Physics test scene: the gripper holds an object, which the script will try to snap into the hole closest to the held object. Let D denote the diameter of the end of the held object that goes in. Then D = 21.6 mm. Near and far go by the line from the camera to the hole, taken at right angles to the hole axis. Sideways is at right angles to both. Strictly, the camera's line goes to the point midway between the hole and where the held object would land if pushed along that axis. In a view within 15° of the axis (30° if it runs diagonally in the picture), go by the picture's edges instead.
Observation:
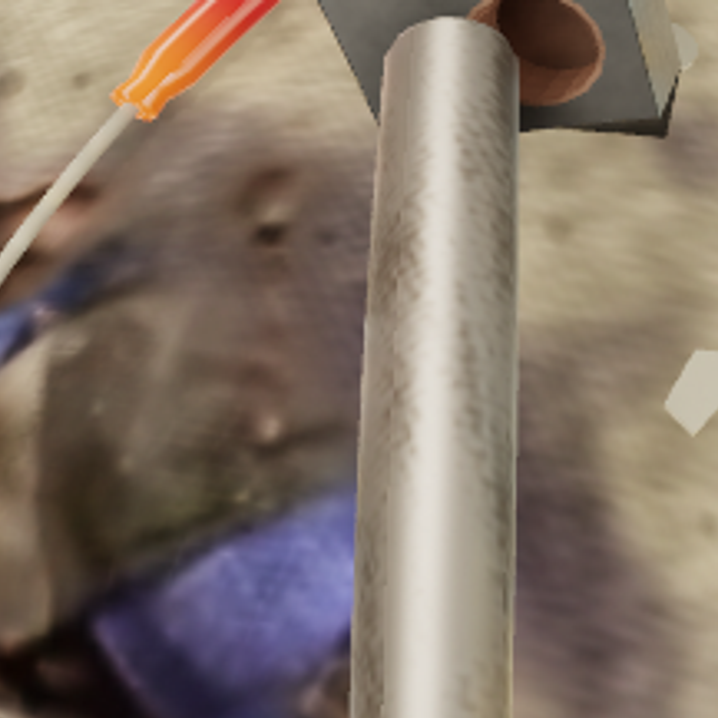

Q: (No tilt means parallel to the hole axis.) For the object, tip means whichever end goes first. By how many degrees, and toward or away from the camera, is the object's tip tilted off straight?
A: 15 degrees, toward the camera.

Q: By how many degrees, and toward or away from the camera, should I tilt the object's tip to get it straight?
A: 15 degrees, away from the camera.

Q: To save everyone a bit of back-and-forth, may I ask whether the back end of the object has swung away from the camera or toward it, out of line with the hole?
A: Away

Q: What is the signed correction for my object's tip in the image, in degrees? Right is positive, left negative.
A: 26°

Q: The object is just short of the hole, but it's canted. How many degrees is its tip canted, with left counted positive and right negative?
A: +26°

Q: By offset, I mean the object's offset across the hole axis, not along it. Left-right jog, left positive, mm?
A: -9 mm

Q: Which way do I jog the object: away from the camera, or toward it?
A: toward

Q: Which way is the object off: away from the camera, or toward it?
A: away

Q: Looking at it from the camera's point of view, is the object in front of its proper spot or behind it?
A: behind
